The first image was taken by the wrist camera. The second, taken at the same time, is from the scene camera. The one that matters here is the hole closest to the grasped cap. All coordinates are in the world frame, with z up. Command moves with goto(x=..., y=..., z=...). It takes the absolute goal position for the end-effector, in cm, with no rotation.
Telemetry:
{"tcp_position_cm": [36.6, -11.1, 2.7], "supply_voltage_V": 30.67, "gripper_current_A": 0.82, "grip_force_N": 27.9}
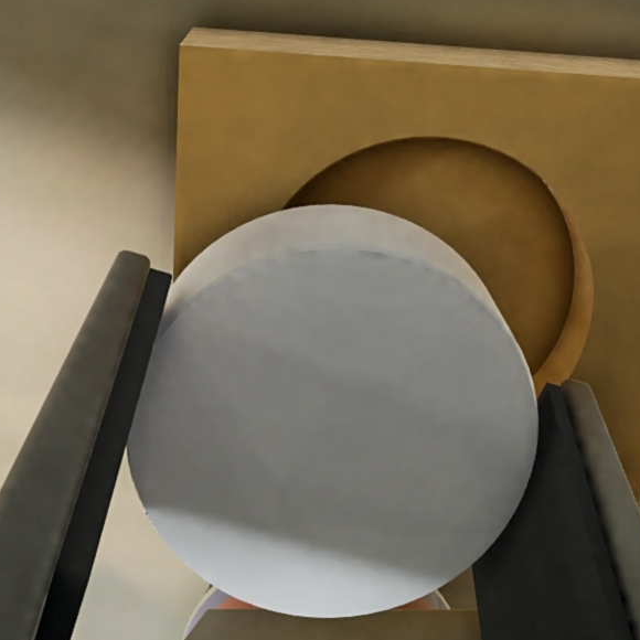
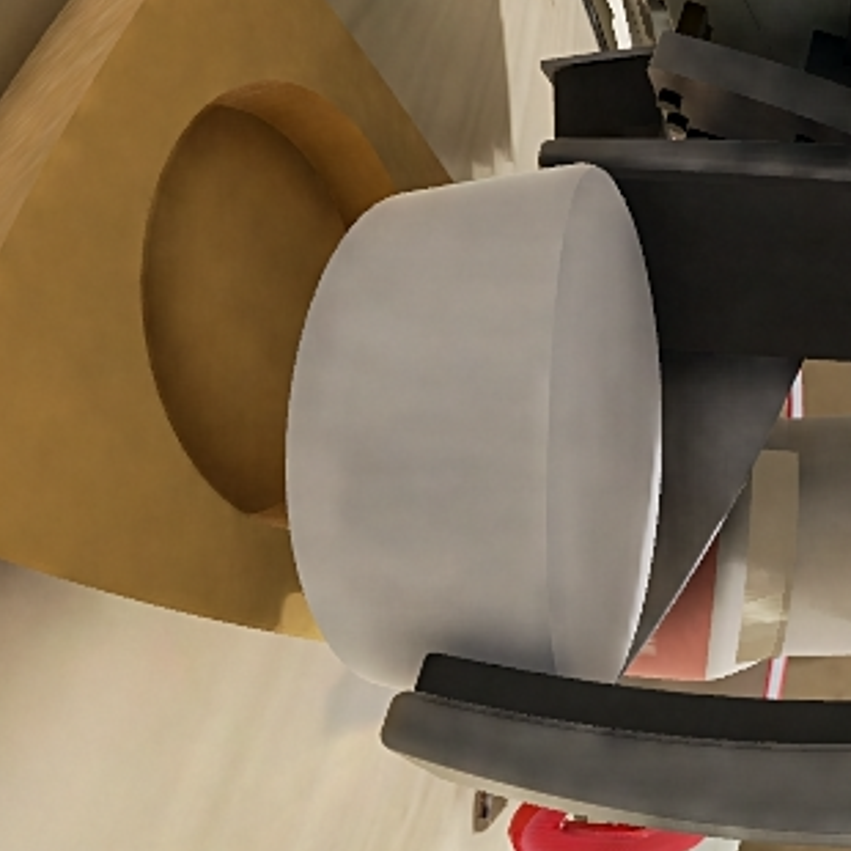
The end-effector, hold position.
goto(x=36.6, y=-11.1, z=2.7)
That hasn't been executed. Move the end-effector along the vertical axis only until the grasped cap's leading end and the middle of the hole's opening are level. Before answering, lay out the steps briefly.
Now at [36.6, -11.1, 2.7]
Move by [0.0, 0.0, -1.7]
x: 36.6 + 0.0 = 36.6
y: -11.1 + 0.0 = -11.1
z: 2.7 - 1.7 = 1.0
Final answer: goto(x=36.6, y=-11.1, z=1.0)
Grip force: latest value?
27.9 N
